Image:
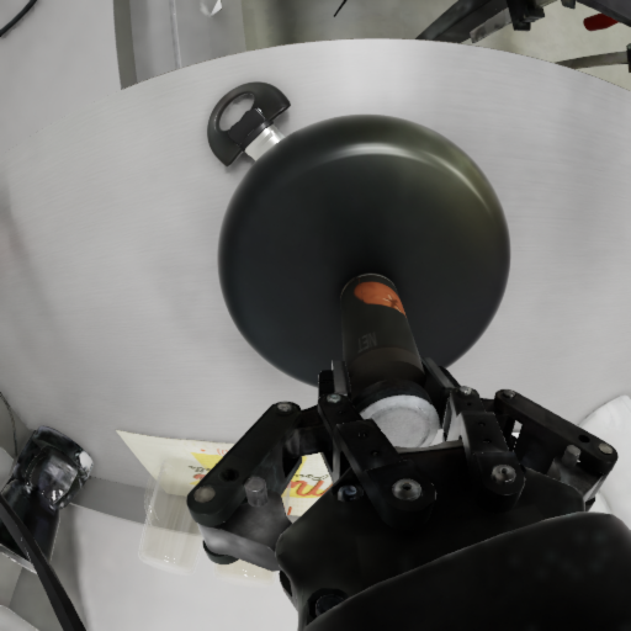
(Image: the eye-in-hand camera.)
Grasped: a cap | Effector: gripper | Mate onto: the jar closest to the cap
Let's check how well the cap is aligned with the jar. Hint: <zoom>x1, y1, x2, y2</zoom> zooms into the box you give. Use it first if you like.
<zoom>300, 300, 480, 480</zoom>
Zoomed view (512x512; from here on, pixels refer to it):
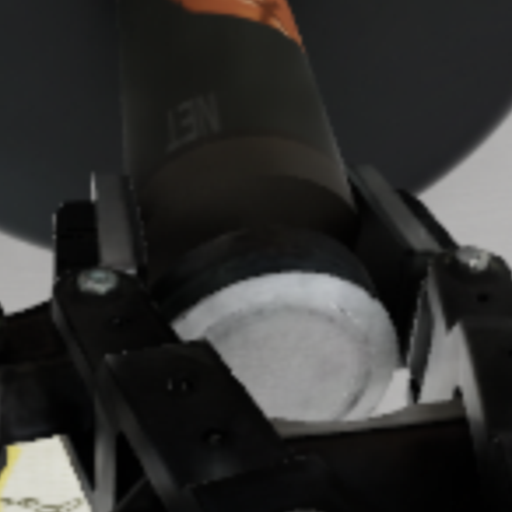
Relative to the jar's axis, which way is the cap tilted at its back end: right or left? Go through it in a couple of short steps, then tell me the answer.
Leading end at (255, 330)
10 mm back along its center line: (268, 370)
If it were straight, that would be at (263, 378)
The difference has a component of 5.9 px right
At about 6.48 px/mm, that's 5.9 / 6.48 = 0.9 mm
Its back end leans asin(0.9 / 10) = 5° that way, so its leading end points left
Answer: Right
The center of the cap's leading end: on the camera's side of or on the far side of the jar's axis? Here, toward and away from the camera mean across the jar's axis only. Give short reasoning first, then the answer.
Leading end at (255, 330), jar at (248, 264)
Gap along the axis ≈ 11.6 mm
Pushed straight on, it lands at (246, 278)
Its miss has a component of 13.2 px away from the camera
Scale that way ≈ 3.9 px/mm
Offset = 13.2 / 3.9 = 3.4 mm
Answer: Far side
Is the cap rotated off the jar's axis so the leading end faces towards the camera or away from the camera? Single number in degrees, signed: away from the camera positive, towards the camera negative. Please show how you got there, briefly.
Leading end at (255, 330)
10 mm back along its center line: (268, 370)
If it were straight, that would be at (263, 378)
The difference has a component of 6.6 px towards the camera
At about 3.68 px/mm, that's 6.6 / 3.68 = 1.8 mm
Its back end leans asin(1.8 / 10) = 10° that way, so its leading end points away from the camera
Answer: 10
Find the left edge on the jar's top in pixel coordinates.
(130, 286)
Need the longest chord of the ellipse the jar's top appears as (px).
238
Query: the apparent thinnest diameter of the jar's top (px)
160
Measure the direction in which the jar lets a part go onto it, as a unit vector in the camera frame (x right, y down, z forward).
[0.03, -0.55, 0.84]
